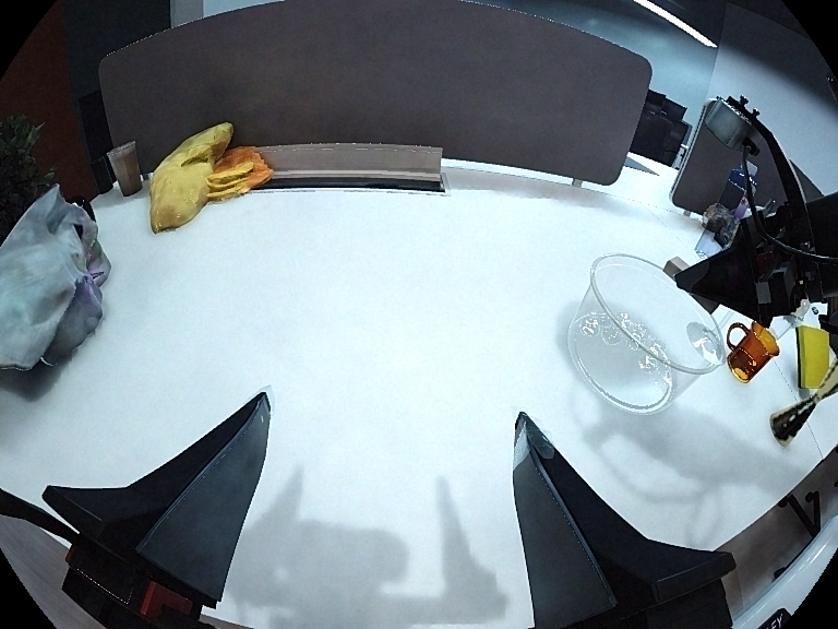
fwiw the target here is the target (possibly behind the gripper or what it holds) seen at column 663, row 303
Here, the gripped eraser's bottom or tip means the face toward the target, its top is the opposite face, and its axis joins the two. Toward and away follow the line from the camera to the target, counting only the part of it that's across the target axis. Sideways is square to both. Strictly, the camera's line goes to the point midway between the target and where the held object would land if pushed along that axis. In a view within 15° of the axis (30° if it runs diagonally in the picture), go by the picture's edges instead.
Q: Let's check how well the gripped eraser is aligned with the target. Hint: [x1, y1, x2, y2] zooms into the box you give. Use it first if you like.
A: [430, 190, 800, 560]
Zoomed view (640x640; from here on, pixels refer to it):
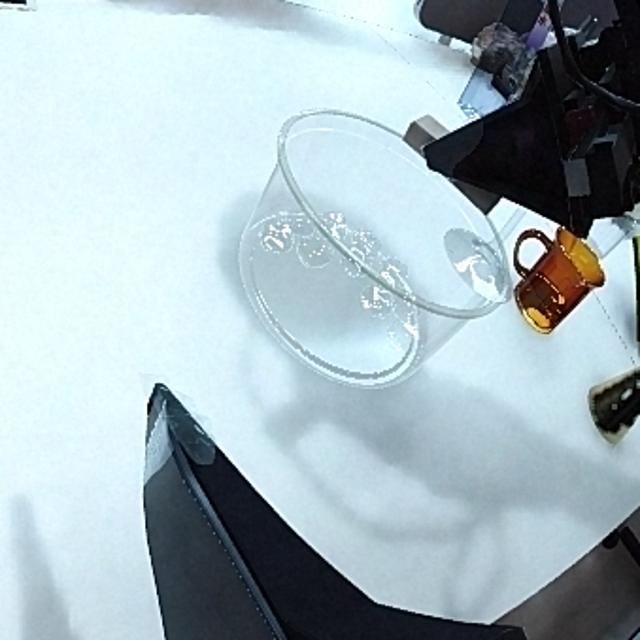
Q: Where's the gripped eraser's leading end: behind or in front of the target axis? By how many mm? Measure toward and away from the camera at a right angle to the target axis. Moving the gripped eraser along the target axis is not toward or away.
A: Hard to tell from this view: probably between 36.0 mm in front and 26.0 mm in front. I'd look again from closer, or from another side.
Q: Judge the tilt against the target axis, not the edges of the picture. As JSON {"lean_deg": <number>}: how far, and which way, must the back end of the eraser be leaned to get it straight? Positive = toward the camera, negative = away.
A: {"lean_deg": -4}
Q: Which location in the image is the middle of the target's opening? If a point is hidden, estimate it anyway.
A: (403, 196)
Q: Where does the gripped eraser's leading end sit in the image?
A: (451, 170)
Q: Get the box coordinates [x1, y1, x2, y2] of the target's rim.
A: [285, 112, 505, 308]
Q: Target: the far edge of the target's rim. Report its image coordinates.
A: (432, 156)
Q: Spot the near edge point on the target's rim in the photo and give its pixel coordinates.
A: (358, 255)
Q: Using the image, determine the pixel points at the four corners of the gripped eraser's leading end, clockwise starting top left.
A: (401, 139), (417, 130), (498, 203), (485, 216)
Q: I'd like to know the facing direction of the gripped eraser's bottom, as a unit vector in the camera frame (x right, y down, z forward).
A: [-0.02, 0.70, 0.72]
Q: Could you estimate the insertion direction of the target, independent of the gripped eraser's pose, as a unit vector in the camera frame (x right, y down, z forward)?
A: [-0.09, 0.71, 0.70]
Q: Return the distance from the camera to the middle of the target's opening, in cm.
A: 32.1 cm
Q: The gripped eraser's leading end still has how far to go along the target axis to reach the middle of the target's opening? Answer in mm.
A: 40.6 mm
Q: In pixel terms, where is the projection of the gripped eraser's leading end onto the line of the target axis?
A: (442, 135)
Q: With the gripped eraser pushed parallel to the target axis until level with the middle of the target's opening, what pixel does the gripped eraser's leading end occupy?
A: (406, 236)
